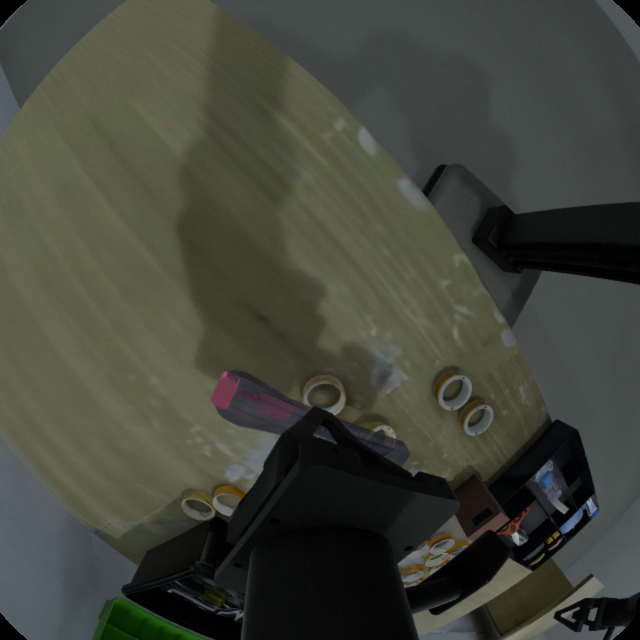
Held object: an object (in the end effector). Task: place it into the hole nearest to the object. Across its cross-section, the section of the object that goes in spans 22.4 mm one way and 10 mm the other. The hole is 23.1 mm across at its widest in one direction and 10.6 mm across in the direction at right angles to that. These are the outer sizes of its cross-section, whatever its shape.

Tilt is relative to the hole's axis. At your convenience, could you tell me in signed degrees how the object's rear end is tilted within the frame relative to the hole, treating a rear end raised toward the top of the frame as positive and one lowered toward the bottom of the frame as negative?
-17°

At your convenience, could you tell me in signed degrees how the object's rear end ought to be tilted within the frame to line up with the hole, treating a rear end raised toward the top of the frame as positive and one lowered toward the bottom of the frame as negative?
+17°
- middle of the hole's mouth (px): (481, 516)
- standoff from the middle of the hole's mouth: 148.4 mm
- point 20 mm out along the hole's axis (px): (474, 511)
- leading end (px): (403, 457)

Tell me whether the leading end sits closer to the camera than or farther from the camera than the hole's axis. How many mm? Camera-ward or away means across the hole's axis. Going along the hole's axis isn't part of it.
closer, 0.3 mm

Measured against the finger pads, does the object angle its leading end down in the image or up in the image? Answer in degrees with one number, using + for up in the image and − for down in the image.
0

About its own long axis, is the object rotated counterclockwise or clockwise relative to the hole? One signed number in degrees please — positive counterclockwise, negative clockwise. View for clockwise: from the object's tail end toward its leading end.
1
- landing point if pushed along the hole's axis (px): (482, 516)

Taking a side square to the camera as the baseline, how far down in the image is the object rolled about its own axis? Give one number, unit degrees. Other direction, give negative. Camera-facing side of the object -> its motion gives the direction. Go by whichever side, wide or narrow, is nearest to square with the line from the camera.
30
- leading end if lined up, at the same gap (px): (403, 457)

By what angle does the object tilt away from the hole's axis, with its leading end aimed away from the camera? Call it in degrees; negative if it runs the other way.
-2
